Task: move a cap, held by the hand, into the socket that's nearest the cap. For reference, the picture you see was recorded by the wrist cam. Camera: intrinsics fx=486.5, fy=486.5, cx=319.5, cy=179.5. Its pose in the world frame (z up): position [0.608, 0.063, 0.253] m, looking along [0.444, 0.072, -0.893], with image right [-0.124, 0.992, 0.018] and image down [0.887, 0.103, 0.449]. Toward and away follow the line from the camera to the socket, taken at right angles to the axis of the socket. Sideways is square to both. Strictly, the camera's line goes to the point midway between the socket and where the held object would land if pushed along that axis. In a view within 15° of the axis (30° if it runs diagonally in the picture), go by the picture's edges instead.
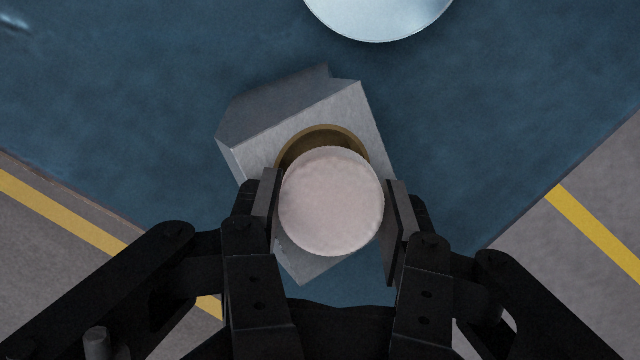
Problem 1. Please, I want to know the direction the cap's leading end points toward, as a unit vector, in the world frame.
[0.18, 0.03, -0.98]

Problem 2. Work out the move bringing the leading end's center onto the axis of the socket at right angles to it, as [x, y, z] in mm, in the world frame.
[-4.1, 0.5, -1.4]

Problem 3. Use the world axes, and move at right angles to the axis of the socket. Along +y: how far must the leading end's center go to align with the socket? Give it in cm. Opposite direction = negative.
0.05

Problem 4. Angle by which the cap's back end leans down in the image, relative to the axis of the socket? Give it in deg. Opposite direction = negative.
14

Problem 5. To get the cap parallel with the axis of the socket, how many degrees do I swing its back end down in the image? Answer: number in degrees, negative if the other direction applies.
-14

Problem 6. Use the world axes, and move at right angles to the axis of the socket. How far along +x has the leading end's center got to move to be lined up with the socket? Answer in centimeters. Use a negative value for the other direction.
-0.41

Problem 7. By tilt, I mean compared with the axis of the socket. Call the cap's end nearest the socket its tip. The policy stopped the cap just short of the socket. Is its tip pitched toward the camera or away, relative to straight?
Its tip is pitched away from the camera.

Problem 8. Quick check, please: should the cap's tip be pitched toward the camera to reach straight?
Yes

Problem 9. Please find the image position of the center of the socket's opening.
(323, 177)

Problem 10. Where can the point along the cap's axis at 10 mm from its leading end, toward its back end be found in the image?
(330, 202)

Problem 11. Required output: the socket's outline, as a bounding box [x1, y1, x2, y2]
[276, 128, 366, 224]

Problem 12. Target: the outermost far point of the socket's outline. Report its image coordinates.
(359, 198)

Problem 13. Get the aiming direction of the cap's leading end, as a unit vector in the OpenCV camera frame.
[-0.01, -0.27, 0.96]

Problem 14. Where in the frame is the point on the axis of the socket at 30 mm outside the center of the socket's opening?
(357, 196)

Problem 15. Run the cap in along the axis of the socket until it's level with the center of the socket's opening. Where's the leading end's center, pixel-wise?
(320, 188)

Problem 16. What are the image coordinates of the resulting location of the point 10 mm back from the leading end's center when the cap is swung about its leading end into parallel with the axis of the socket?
(341, 200)

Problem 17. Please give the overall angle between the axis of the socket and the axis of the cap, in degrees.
23
